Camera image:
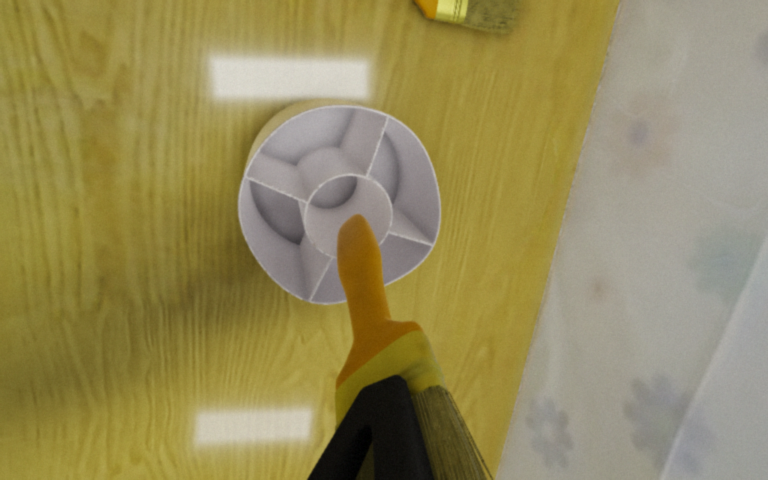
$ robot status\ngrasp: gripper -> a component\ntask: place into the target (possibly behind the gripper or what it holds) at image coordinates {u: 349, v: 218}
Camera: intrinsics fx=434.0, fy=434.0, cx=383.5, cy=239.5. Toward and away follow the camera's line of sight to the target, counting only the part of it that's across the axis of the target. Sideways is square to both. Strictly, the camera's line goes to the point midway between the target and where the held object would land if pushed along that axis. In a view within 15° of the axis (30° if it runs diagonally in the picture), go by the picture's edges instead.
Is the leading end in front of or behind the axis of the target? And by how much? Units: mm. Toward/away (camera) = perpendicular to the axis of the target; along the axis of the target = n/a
0.3 mm in front

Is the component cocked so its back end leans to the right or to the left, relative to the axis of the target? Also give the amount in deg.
7 deg left

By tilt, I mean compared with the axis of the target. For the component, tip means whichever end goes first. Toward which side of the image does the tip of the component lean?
Right

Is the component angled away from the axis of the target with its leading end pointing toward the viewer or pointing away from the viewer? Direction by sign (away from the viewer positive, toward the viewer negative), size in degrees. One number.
-3

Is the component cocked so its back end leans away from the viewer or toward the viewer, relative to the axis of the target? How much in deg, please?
3 deg away
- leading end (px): (351, 221)
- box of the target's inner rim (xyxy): [306, 176, 390, 257]
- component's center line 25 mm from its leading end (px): (355, 241)
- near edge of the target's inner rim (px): (328, 181)
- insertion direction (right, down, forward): [-0.24, -0.34, 0.91]
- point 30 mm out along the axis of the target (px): (358, 235)
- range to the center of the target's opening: 24.9 cm
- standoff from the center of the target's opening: 7.7 mm
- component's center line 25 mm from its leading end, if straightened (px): (359, 236)
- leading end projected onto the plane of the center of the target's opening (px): (348, 217)
